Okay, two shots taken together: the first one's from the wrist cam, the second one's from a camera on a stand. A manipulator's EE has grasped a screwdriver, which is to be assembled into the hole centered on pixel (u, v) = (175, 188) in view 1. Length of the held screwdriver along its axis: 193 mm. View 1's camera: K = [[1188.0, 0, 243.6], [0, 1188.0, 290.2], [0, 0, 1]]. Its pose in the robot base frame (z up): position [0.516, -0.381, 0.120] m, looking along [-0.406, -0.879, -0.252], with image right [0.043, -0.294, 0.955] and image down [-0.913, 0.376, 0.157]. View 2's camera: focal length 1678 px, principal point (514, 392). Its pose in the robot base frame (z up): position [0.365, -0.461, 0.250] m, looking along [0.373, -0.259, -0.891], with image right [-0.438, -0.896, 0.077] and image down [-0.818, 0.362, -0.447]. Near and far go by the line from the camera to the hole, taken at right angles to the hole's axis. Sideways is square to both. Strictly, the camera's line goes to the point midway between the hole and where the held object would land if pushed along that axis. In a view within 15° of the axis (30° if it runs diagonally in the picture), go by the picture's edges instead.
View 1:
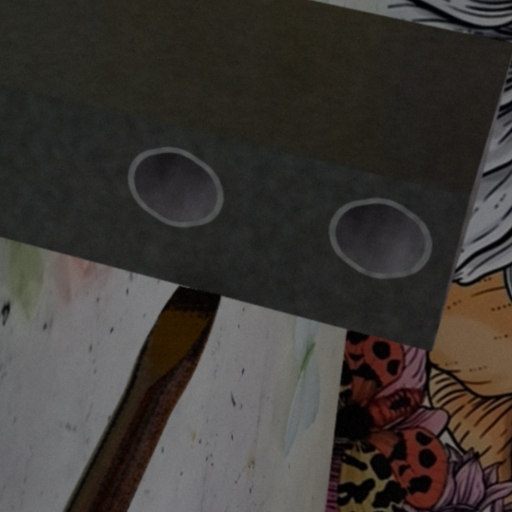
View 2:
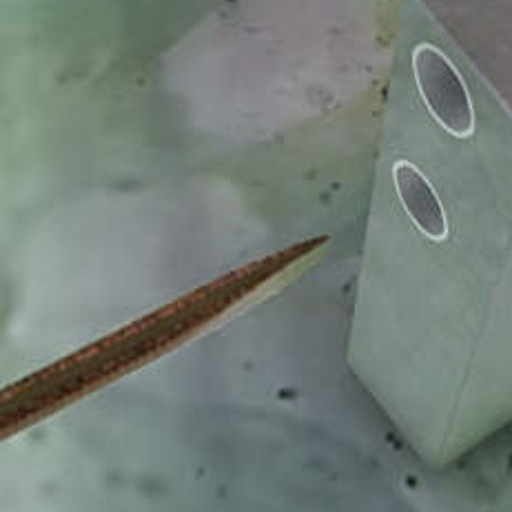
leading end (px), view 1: (199, 293)
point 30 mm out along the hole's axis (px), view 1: (77, 330)
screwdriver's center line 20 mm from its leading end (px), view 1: (147, 402)
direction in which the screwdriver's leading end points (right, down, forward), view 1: [0.23, -0.54, 0.81]
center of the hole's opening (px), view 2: (420, 201)
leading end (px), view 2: (325, 246)
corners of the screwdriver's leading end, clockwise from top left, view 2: (324, 231), (329, 239), (325, 260), (320, 253)
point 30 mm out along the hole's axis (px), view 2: (218, 324)
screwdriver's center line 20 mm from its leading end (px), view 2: (175, 324)
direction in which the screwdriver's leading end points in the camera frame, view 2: [0.80, -0.47, 0.38]
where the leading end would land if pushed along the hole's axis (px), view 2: (437, 178)
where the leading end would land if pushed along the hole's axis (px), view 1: (242, 218)
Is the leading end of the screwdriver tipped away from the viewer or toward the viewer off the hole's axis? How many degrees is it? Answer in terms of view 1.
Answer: 4 deg away
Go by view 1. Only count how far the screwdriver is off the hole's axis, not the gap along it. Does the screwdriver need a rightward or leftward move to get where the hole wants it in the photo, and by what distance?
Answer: Leftward, 9.0 mm
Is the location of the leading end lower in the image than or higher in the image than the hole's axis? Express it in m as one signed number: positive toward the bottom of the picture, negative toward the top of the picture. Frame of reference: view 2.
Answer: -0.0013
